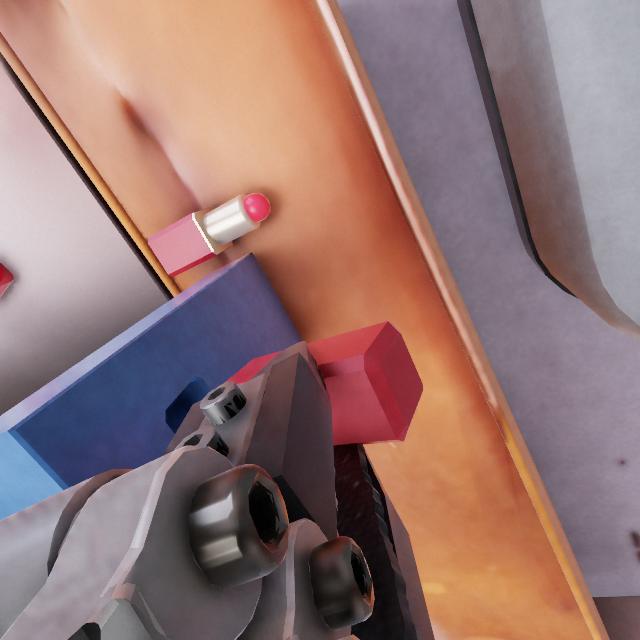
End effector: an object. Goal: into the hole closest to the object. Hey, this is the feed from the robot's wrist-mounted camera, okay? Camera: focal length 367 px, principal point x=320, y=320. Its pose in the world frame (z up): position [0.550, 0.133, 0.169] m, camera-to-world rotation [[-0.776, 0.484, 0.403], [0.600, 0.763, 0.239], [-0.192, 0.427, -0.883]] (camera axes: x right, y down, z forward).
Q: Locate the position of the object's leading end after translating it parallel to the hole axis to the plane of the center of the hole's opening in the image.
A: x=199, y=420

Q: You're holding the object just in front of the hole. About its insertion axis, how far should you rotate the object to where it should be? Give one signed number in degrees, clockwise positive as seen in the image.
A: -7°

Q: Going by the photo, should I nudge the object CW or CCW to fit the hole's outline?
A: Nudge it 7° CCW.

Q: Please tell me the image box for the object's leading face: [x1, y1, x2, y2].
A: [211, 355, 288, 458]

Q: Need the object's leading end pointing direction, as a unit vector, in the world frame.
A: [0.96, -0.15, -0.23]

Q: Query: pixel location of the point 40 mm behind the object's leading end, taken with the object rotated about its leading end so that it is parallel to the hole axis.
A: x=385, y=361

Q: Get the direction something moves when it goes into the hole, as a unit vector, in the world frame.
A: [0.98, -0.18, 0.00]

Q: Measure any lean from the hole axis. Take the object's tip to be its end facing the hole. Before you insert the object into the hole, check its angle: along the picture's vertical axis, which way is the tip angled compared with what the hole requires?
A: Up

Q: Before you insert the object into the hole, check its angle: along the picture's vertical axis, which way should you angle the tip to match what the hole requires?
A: Down

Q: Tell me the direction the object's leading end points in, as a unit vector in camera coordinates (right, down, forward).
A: [-0.79, 0.25, 0.56]

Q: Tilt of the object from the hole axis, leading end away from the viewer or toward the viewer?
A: away

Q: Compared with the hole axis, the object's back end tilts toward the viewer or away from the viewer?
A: toward

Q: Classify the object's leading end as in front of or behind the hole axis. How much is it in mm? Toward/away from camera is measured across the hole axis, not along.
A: in front, 1 mm

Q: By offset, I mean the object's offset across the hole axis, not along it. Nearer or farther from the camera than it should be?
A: nearer

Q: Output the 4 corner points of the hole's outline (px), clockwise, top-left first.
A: x=198, y=372, x=233, y=422, x=203, y=471, x=160, y=415

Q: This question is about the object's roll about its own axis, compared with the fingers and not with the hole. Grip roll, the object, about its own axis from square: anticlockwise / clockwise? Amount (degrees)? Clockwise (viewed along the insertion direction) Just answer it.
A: clockwise, 7°

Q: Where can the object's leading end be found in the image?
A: x=253, y=403
